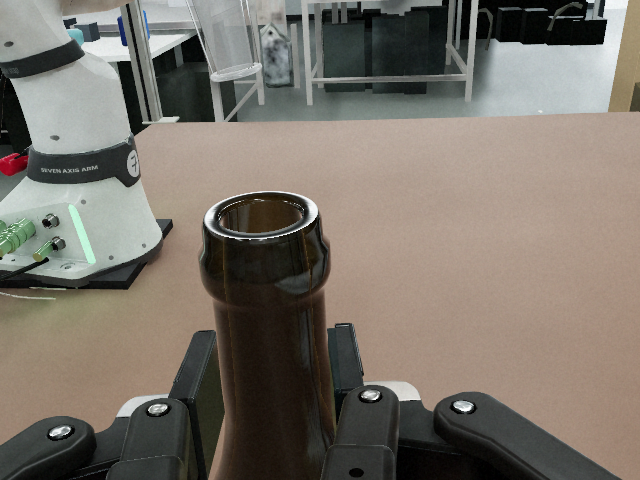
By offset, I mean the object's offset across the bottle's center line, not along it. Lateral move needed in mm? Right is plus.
2.2 mm
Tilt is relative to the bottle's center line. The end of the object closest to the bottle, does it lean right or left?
It leans right.
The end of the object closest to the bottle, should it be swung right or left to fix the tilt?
It should be swung left.
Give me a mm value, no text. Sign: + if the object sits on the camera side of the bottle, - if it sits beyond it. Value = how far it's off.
-10.4
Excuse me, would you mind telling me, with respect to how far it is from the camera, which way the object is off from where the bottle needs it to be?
Too far from the camera
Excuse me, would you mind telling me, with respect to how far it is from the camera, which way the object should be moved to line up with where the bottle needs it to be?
Nearer the camera
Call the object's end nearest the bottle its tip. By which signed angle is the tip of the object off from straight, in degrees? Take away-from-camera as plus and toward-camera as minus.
-4°
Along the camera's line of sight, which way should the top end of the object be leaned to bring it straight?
Toward the camera
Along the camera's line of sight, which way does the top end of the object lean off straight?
Away from the camera
